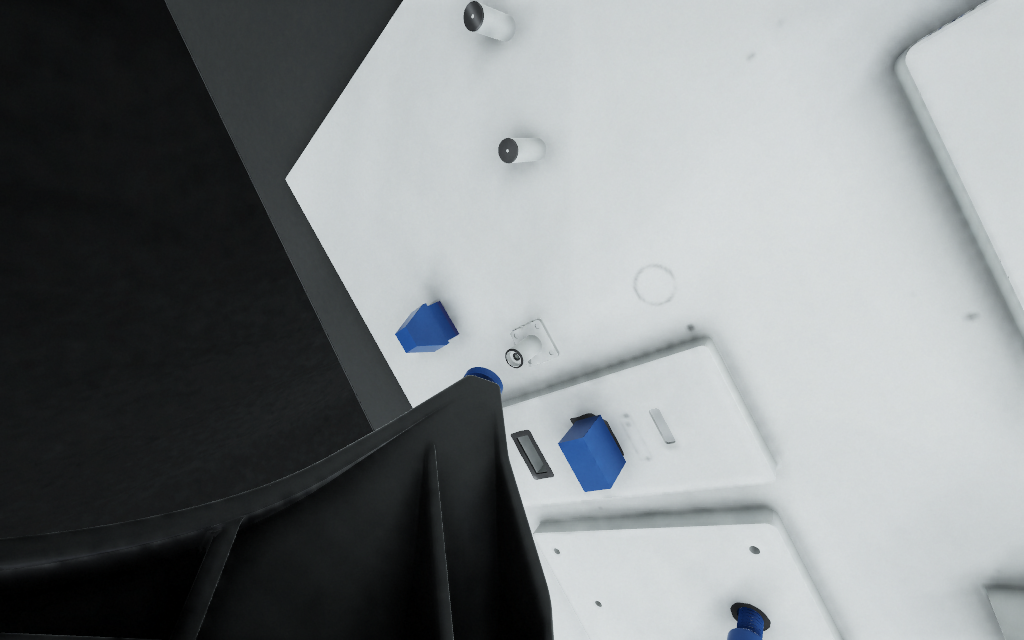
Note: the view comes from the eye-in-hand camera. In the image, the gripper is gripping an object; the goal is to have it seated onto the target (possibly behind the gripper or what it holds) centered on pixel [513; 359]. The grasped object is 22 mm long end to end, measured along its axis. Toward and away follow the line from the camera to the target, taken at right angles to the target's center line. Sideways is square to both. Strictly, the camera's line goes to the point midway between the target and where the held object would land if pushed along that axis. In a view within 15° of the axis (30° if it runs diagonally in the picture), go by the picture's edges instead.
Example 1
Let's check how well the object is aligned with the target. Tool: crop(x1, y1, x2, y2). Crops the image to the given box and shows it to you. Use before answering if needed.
crop(440, 310, 550, 420)
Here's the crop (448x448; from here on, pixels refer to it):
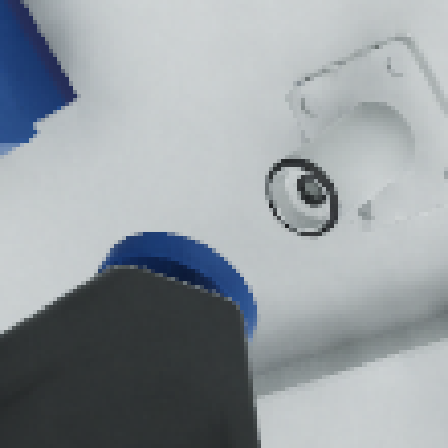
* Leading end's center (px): x=180, y=293
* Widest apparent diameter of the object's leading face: 167 px
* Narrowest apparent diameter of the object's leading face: 114 px
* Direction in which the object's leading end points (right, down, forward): [0.31, -0.54, 0.79]
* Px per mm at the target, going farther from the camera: 7.7
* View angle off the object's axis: 47 deg
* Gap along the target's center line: 20.2 mm
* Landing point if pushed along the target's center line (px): x=303, y=201
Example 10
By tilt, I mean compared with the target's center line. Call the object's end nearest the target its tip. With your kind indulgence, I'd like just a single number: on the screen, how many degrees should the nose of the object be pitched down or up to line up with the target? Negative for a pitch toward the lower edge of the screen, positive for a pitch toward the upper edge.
-18°
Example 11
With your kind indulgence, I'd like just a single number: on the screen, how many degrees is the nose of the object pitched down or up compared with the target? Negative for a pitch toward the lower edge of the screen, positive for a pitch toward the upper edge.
+18°
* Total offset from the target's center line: 0.5 mm
